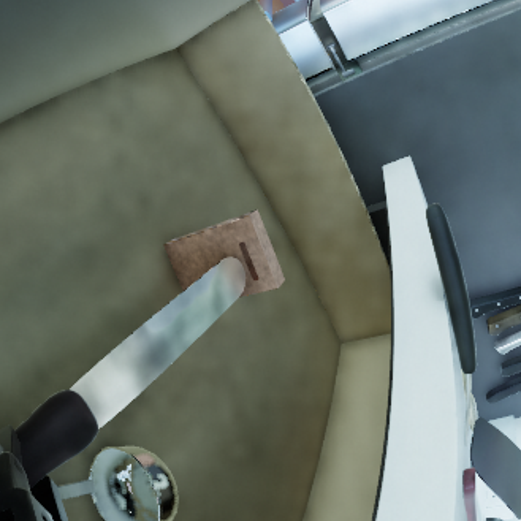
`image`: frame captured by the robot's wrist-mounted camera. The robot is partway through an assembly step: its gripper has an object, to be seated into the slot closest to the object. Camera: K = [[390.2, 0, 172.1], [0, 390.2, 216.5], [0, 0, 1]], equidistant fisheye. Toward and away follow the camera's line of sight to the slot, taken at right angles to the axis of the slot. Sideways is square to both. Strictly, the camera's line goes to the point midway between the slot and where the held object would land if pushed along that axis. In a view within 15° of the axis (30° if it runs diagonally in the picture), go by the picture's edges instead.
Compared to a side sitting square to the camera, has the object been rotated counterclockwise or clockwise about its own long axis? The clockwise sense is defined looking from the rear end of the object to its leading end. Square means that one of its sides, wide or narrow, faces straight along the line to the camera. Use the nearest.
Clockwise
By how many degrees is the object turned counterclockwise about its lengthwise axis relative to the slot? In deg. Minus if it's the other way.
0.1
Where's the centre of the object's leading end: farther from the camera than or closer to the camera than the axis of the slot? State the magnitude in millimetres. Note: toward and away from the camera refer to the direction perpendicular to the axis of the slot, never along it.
6.0 mm farther
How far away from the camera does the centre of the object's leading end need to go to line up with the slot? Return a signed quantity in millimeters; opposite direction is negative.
-6.0
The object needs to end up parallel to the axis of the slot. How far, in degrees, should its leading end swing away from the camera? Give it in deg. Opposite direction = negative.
5.9
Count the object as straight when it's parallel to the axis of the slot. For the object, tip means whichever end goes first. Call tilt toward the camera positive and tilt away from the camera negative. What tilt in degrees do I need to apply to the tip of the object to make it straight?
-5.9°
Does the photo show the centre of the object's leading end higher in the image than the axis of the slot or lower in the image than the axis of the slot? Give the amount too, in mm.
0.0 mm
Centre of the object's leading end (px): (242, 267)
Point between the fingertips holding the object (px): (13, 467)
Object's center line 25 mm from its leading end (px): (225, 283)
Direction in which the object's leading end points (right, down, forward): [0.59, -0.33, 0.74]
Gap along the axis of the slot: 1.1 mm
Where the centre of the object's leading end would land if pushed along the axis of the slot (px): (243, 266)
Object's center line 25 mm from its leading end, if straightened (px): (227, 281)
